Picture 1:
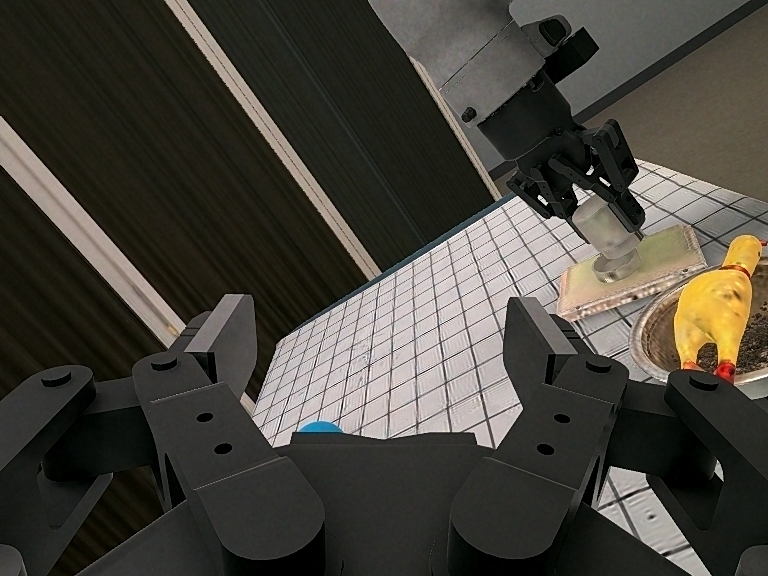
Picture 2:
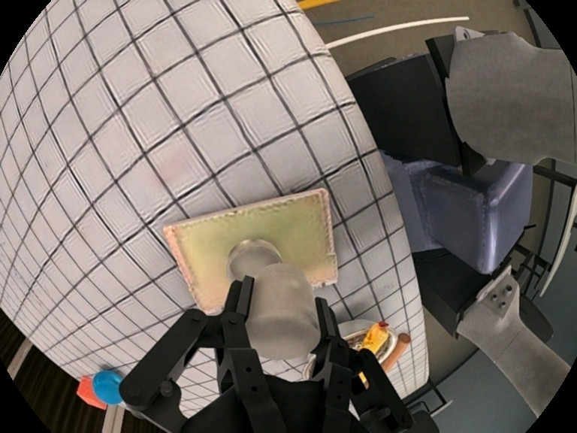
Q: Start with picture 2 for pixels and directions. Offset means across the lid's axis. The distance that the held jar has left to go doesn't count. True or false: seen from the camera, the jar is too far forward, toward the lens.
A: False
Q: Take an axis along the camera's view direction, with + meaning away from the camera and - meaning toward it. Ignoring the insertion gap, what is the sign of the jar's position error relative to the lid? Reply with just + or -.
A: +
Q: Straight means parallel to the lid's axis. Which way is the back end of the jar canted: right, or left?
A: It's canted left.
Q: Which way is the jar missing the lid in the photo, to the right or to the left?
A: It's missing it to the right.
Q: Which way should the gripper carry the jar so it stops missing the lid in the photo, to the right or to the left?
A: It should carry it to the left.
